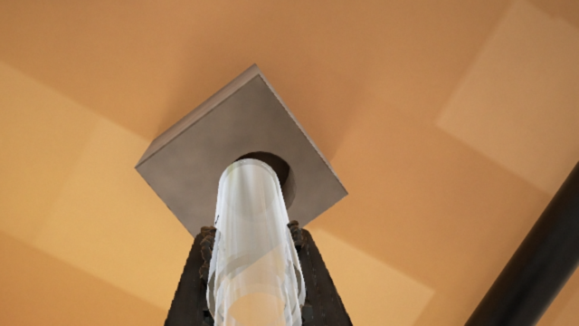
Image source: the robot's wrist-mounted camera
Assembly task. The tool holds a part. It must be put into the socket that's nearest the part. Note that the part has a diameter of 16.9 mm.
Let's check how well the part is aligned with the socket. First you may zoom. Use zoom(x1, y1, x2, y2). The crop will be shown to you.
zoom(170, 140, 330, 300)
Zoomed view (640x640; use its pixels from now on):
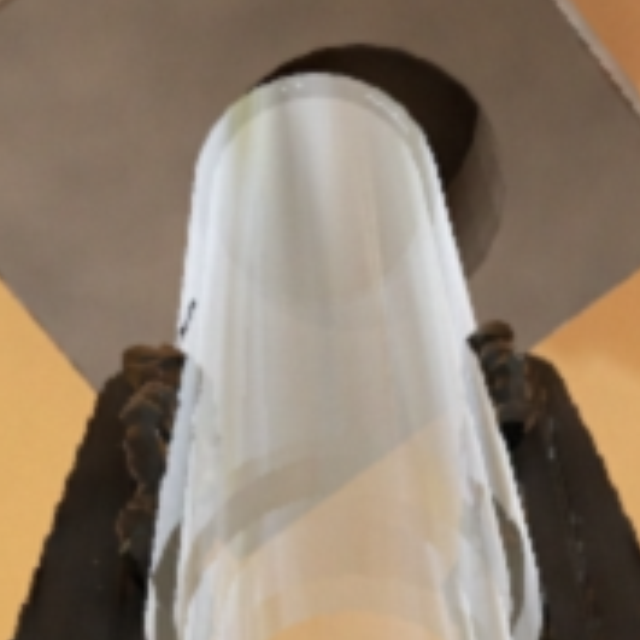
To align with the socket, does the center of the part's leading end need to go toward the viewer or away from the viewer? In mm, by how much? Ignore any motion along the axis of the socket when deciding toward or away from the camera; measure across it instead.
0.5 mm away
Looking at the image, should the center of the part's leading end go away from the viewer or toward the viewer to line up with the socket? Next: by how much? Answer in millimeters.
0.5 mm away
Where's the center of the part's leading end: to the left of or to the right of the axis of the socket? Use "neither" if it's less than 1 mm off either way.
left
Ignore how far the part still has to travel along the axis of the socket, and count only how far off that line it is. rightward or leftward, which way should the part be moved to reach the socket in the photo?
rightward
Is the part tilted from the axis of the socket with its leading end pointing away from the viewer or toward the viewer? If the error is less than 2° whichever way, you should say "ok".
ok
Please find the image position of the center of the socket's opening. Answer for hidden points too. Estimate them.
(358, 189)
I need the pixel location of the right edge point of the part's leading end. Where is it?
(436, 176)
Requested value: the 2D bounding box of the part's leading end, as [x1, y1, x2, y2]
[194, 69, 436, 304]
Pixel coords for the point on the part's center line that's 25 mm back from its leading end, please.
(323, 301)
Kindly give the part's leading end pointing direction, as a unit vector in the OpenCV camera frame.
[-0.08, -0.23, 0.97]
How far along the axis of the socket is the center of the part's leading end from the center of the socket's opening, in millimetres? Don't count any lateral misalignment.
0.2 mm
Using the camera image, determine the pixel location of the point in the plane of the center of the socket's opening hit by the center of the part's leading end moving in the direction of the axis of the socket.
(315, 187)
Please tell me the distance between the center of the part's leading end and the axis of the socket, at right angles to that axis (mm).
3.0
